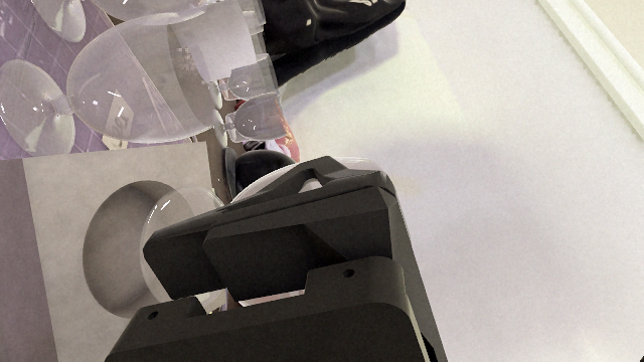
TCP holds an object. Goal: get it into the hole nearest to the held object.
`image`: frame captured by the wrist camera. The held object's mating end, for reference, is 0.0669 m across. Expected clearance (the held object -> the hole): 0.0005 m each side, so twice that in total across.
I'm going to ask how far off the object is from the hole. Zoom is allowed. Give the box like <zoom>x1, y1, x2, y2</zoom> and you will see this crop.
<zoom>50, 62, 350, 362</zoom>
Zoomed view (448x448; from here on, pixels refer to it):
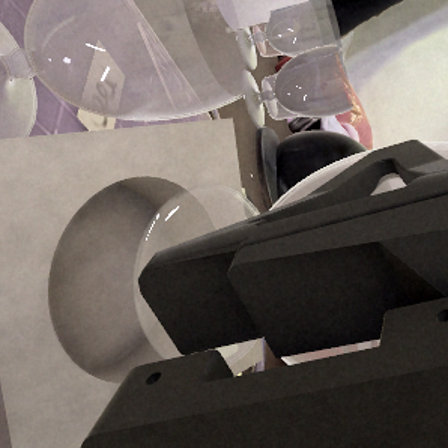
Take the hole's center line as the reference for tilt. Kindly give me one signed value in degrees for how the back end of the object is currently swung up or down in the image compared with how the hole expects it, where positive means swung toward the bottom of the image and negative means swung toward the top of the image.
-3°
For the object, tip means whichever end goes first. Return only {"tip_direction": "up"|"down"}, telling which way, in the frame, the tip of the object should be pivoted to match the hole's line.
{"tip_direction": "up"}
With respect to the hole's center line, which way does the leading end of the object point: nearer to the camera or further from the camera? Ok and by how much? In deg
Further, 2°
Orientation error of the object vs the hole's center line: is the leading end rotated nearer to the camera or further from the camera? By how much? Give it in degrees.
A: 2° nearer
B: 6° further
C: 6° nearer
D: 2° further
D
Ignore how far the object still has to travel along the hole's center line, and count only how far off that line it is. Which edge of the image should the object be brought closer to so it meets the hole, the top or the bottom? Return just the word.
bottom
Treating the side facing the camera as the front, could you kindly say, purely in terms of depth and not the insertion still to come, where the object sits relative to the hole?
Behind it
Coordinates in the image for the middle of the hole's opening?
(147, 277)
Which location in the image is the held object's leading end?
(212, 276)
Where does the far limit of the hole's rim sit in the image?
(221, 282)
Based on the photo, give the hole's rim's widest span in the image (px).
210 px
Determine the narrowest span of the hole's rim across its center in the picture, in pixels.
170 px
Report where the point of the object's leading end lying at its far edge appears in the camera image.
(275, 280)
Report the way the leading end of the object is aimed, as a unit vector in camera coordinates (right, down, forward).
[-0.86, 0.09, 0.50]
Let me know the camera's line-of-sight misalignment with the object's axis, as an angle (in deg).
43°
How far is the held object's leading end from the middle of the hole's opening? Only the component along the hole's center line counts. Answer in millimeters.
7 mm
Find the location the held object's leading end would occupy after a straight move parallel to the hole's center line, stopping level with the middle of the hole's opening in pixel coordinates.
(199, 275)
